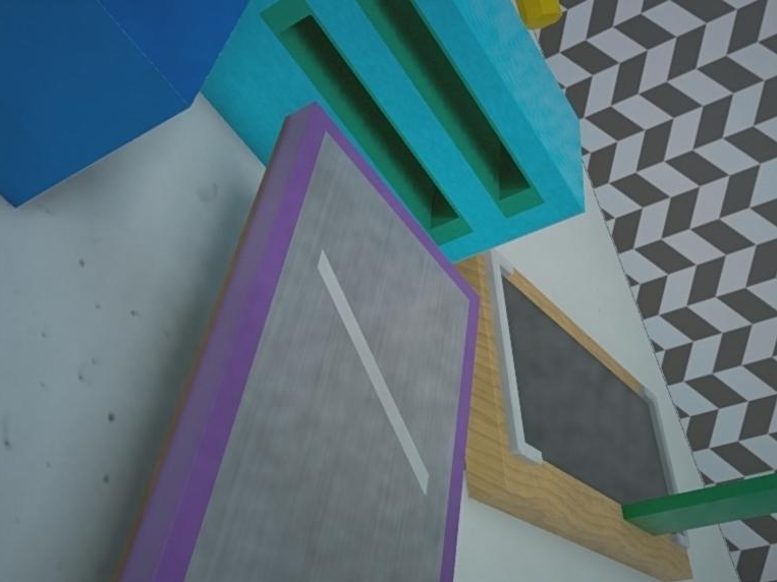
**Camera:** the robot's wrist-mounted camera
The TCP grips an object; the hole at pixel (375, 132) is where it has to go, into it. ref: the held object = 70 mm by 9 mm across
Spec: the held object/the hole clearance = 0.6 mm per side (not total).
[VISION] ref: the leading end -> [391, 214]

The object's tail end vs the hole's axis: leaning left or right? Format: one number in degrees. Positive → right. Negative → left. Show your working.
Leading end at [391, 214]
50 mm back along its center line: [356, 381]
If it were straight, that would be at [360, 373]
The difference has a component of 2.2 px left
At about 5.0 px/mm, that's 2.2 / 5.0 = 0.4 mm
Its tail end leans asin(0.4 / 50) = 0° that way
Answer: 0
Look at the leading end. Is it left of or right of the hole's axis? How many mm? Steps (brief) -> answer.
Leading end at [391, 214], hole at [375, 132]
Gap along the axis ≈ 32.3 mm
Pushed straight in, it lands at [405, 138]
Its miss has a component of 30.7 px right
Scale that way ≈ 3.75 px/mm
Offset = 30.7 / 3.75 = 8.2 mm
Answer: Right, 8.2 mm
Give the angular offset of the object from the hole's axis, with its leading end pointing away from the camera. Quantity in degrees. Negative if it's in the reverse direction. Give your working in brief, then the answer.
If it were straight, the object would be seen about 40° from end-on
It's seen about 43° from end-on
Its tail end leans 43 - 40 = 3° farther from the camera, so its leading end points closer to the camera
Answer: -3
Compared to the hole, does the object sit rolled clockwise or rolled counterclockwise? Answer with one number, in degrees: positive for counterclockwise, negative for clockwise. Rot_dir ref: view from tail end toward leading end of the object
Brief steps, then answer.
Across its leading end, its midline runs from [375, 221] to [406, 208]
Matched to the hole, that would run from [375, 220] to [406, 208]
So it's rolled about 1° counterclockwise
Answer: 1
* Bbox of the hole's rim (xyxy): [278, 14, 459, 230]
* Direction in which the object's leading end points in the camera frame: [0.14, -0.73, 0.67]
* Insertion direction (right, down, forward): [0.12, -0.70, 0.71]
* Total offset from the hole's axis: 8.2 mm
